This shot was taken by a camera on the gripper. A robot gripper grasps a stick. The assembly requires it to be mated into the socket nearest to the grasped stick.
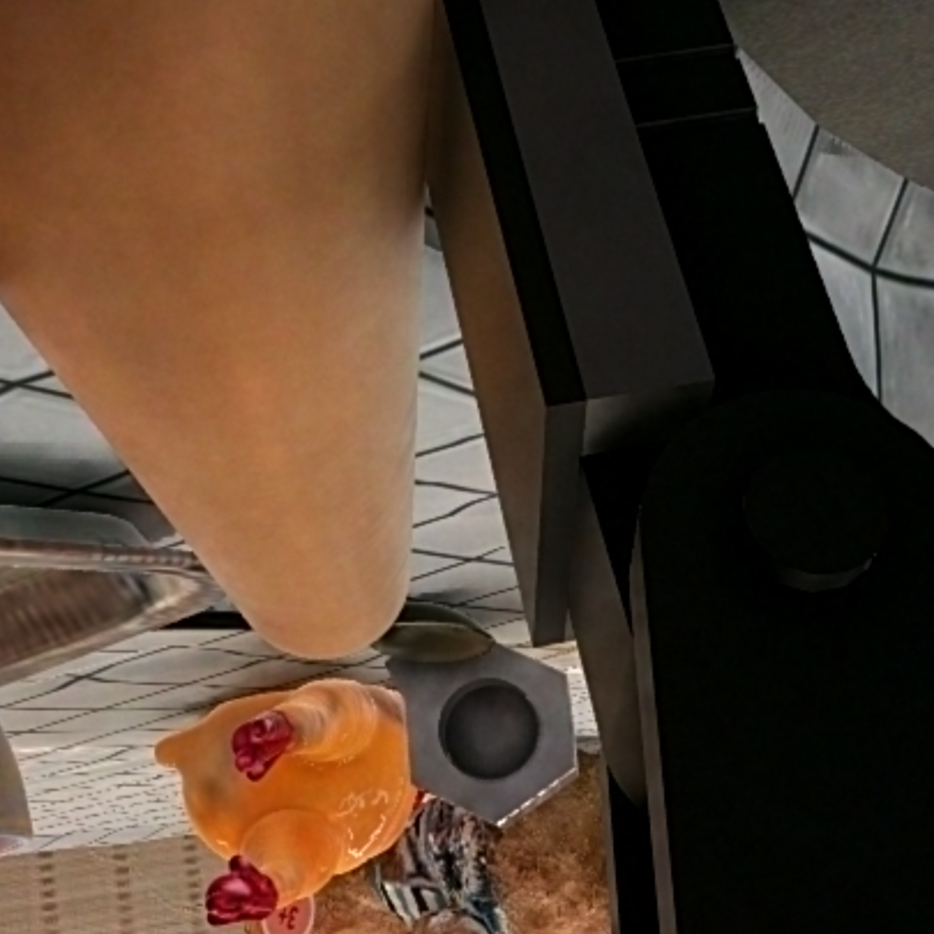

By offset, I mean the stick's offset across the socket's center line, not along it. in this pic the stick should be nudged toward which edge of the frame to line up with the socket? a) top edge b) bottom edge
b

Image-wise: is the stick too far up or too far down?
Too far up

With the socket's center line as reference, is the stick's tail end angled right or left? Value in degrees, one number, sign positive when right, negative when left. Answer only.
7.7

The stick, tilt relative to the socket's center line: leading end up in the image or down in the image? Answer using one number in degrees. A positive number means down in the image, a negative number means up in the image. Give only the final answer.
-1.9
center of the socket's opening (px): (488,728)
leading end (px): (322,572)
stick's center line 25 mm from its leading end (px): (313,545)
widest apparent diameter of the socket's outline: 102 px
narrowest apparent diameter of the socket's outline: 100 px
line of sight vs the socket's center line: 6.8 degrees
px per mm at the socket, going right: 3.3

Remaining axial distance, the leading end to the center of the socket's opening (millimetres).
Hard to tell when looking along the axis: about 224 to 274 mm. A look from the side would help.
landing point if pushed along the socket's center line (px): (467,718)
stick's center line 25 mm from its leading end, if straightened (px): (289,539)
